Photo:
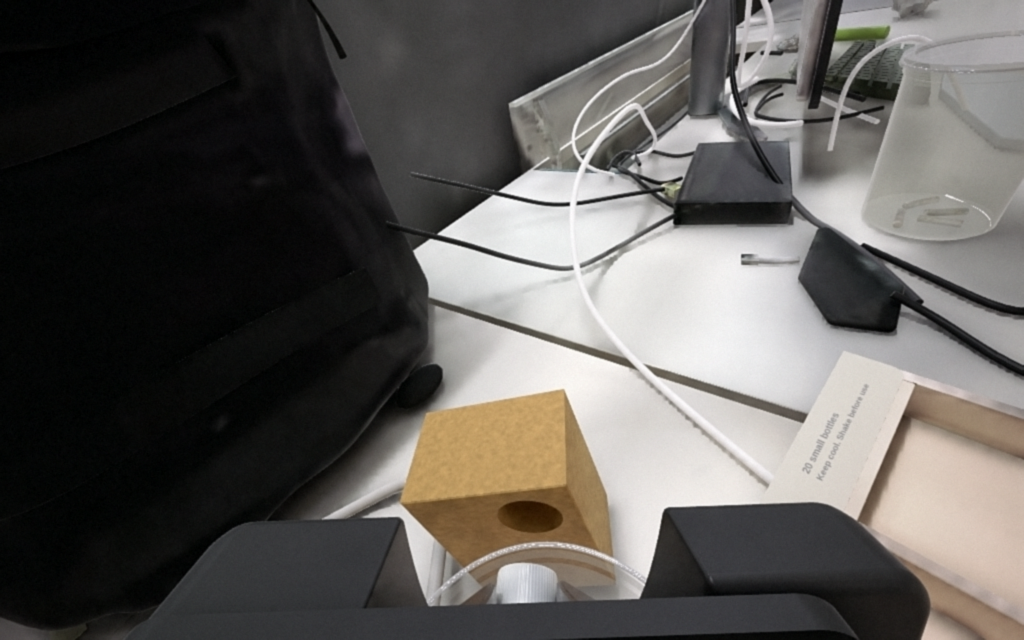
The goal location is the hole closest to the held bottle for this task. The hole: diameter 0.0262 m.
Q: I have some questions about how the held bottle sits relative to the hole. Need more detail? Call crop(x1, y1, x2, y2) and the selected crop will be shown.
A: crop(460, 480, 600, 620)
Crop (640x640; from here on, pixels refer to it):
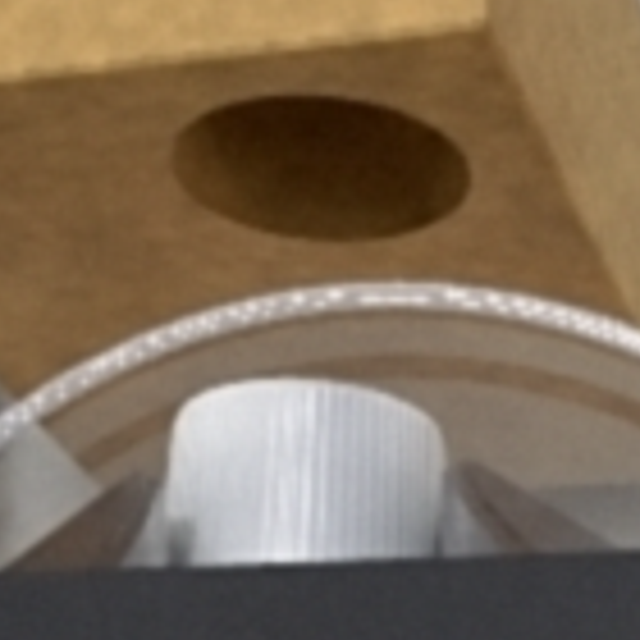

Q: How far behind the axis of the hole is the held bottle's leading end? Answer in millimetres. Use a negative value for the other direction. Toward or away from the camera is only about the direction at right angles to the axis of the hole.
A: -1.8
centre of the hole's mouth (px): [319, 171]
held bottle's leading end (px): [309, 428]
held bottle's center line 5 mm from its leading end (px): [306, 501]
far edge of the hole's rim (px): [316, 240]
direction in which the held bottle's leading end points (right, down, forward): [0.07, -0.63, 0.77]
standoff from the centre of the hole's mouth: 20.9 mm
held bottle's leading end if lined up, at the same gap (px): [307, 437]
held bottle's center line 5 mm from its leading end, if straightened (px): [305, 501]
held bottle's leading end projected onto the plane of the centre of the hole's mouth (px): [321, 161]
